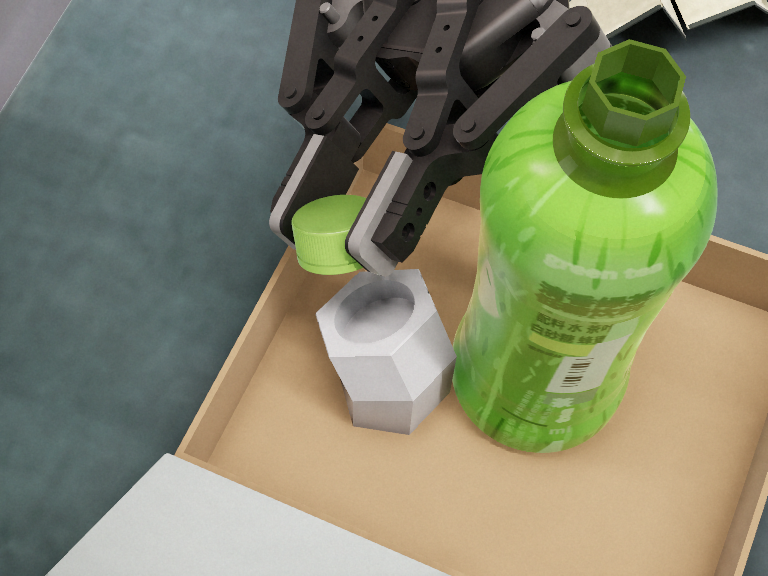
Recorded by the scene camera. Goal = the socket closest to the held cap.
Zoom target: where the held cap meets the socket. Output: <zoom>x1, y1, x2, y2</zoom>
<zoom>240, 220, 460, 440</zoom>
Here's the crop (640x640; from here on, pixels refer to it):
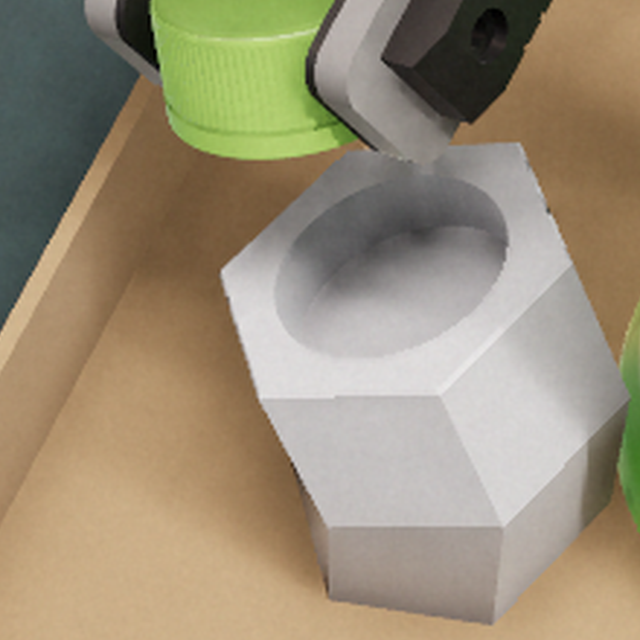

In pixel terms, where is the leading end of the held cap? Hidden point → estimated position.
(293, 96)

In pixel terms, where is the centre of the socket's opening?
(390, 265)

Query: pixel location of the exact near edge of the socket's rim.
(427, 341)

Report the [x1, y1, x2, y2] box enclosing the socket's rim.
[274, 175, 508, 359]

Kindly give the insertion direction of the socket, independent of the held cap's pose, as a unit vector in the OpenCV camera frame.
[0.32, 0.68, 0.66]

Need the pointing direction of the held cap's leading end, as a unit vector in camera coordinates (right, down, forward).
[0.14, 0.86, 0.49]

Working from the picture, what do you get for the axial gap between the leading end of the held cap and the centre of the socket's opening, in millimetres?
32.0 mm

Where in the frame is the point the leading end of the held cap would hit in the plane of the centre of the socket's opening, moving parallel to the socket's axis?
(380, 275)

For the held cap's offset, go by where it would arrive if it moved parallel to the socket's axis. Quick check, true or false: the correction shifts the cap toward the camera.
False

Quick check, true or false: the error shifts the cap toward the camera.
True

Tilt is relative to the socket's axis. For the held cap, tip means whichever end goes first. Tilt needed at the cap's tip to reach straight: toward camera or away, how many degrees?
Away, 10°

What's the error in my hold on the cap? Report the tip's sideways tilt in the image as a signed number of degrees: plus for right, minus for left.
-14°

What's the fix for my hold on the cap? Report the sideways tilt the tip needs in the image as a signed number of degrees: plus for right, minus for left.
14°

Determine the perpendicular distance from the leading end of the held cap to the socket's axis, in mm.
1.9 mm
